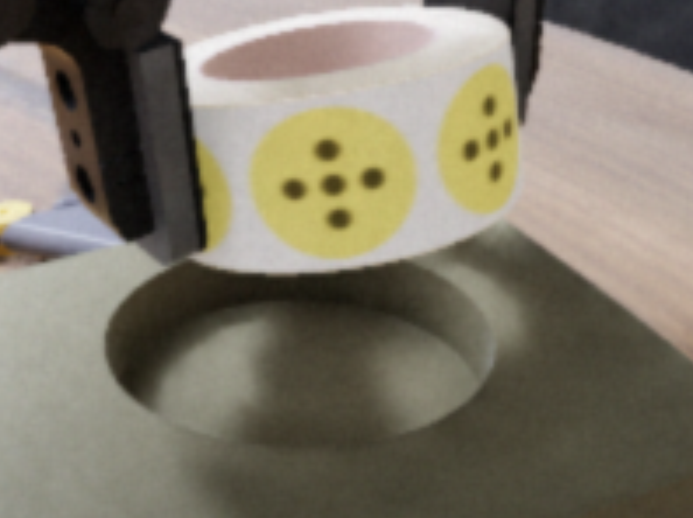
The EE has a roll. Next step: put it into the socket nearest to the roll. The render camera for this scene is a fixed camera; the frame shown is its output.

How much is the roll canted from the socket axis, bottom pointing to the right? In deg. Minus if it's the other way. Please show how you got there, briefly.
Bottom at [343, 195]
20 mm back along its center line: [324, 88]
If it were straight, that would be at [345, 88]
The difference has a component of 21.3 px to the left
At about 6.02 px/mm, that's 21.3 / 6.02 = 3.5 mm
Its tail end leans asin(3.5 / 20) = 10° that way, so its bottom points to the right
=> 10
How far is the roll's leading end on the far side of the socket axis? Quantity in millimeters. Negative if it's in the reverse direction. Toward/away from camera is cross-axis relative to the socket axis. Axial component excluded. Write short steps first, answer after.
Bottom at [343, 195], socket at [299, 327]
Gap along the axis ≈ 18.0 mm
Pushed straight in, it lands at [340, 283]
Its miss has a component of 45.2 px further from the camera
Scale that way ≈ 2.77 px/mm
Offset = 45.2 / 2.77 = 16.3 mm
=> 16.3
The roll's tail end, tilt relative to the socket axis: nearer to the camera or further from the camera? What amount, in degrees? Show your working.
If it were straight, the roll would be seen about 66° from end-on
It's seen about 69° from end-on
Its tail end leans 69 - 66 = 3° further from the camera, so its bottom points nearer to the camera
=> Further, 3 degrees
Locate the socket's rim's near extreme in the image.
[292, 447]
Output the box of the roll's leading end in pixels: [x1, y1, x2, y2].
[167, 137, 523, 274]
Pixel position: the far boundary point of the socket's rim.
[304, 242]
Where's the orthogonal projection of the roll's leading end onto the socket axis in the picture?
[300, 234]
